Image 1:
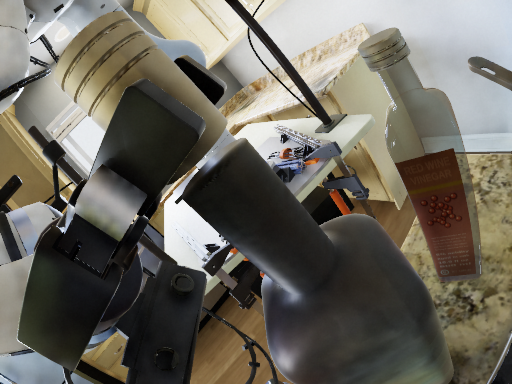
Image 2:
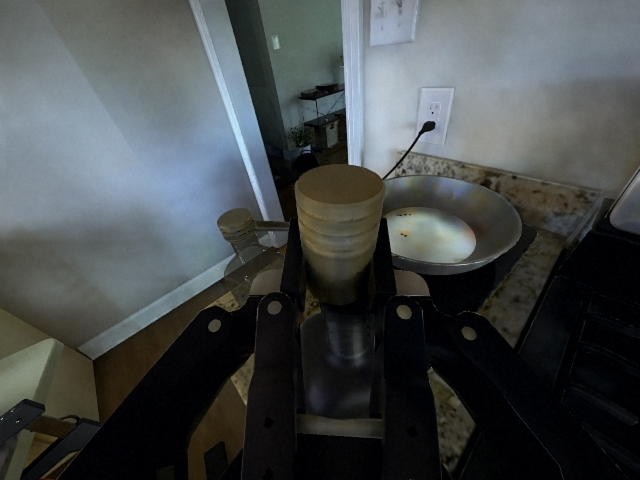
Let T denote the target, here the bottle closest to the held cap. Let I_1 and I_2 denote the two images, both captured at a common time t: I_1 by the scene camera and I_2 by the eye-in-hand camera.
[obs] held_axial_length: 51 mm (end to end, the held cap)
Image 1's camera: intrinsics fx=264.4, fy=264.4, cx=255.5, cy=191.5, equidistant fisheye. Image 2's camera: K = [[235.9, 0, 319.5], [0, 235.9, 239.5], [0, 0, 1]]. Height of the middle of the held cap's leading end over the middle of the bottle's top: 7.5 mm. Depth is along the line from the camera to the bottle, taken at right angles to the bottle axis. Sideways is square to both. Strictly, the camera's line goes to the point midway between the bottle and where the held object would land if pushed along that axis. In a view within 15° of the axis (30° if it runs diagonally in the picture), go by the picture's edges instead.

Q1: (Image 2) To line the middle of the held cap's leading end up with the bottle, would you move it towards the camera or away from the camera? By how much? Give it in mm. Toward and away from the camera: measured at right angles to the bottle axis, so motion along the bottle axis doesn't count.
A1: Away, 2.3 mm
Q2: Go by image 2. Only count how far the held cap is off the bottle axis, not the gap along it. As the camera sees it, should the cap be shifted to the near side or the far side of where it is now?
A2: the far side
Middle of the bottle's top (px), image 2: (344, 284)
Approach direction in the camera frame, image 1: [0.62, 0.68, 0.39]
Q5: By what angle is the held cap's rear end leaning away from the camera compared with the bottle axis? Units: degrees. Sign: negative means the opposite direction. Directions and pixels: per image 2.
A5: 0
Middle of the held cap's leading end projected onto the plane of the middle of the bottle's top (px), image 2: (338, 288)
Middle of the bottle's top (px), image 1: (212, 167)
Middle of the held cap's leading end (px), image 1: (194, 151)
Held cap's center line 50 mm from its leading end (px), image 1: (90, 48)
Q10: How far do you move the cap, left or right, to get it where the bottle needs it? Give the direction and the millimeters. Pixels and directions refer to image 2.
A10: 3.0 mm right
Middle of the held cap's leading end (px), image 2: (337, 278)
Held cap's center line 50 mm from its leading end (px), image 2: (339, 184)
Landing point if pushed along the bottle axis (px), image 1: (209, 166)
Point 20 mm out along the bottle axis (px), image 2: (341, 256)
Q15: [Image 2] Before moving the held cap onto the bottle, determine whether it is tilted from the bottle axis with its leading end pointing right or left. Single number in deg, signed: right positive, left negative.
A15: -5
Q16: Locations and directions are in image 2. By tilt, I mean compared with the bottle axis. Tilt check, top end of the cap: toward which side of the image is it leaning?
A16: Right
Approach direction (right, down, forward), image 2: [0.12, 0.76, 0.64]
